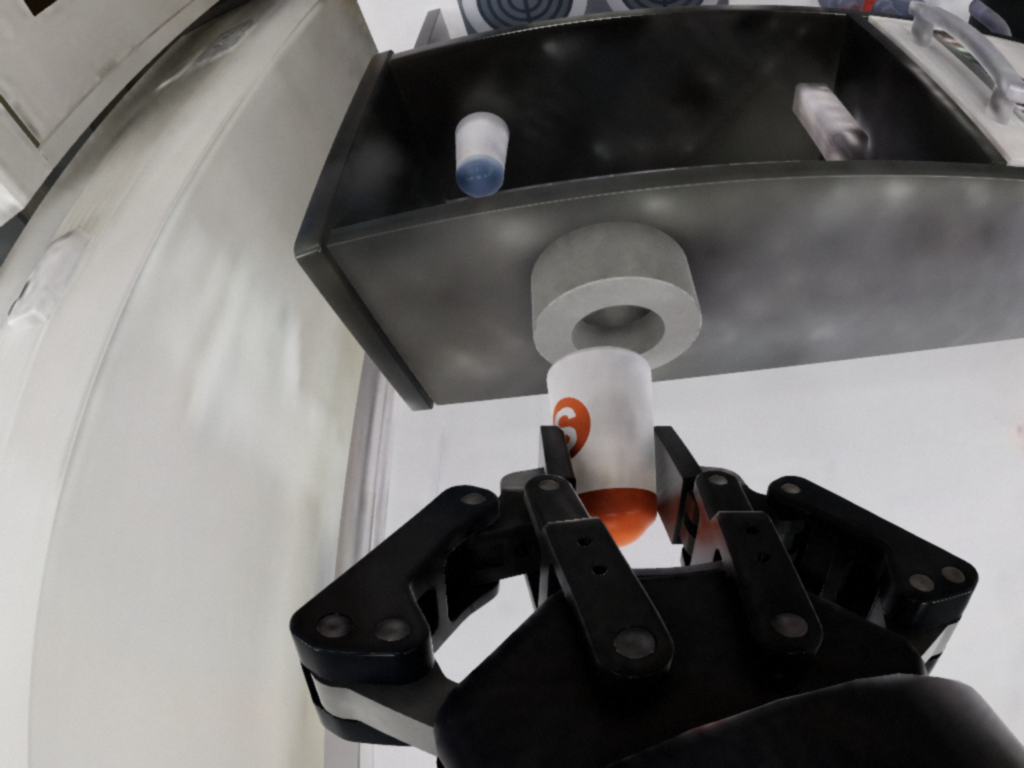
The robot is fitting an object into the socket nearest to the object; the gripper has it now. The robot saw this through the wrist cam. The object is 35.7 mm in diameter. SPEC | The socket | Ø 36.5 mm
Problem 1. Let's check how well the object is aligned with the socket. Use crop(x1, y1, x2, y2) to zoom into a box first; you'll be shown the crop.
crop(420, 220, 790, 590)
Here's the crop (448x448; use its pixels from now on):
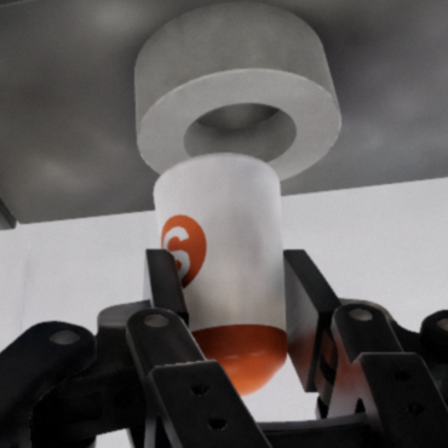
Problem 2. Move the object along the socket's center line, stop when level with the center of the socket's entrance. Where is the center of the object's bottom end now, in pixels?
(208, 117)
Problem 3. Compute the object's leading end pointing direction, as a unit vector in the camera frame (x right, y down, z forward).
[-0.01, -0.88, 0.48]
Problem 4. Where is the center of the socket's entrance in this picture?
(240, 138)
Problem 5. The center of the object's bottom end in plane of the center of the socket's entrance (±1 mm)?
No
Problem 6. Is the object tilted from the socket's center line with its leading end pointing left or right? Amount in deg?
0 deg
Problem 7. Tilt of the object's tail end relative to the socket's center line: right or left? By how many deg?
0 deg
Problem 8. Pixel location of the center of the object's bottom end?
(216, 184)
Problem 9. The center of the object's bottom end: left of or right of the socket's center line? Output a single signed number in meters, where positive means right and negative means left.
-0.0089
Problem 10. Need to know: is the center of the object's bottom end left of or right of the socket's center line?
Left
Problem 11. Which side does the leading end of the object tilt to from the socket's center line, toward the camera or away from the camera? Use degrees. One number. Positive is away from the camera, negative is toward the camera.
-1
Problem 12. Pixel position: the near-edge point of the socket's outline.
(236, 103)
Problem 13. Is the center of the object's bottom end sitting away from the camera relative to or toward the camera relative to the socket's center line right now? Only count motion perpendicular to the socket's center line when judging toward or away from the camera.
Toward
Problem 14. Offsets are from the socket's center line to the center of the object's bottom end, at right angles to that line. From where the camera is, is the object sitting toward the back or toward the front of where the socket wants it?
front
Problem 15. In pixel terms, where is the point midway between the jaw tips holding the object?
(221, 281)
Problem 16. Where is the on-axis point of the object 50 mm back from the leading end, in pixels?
(231, 357)
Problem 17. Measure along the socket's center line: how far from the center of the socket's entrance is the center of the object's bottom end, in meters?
0.0236 m
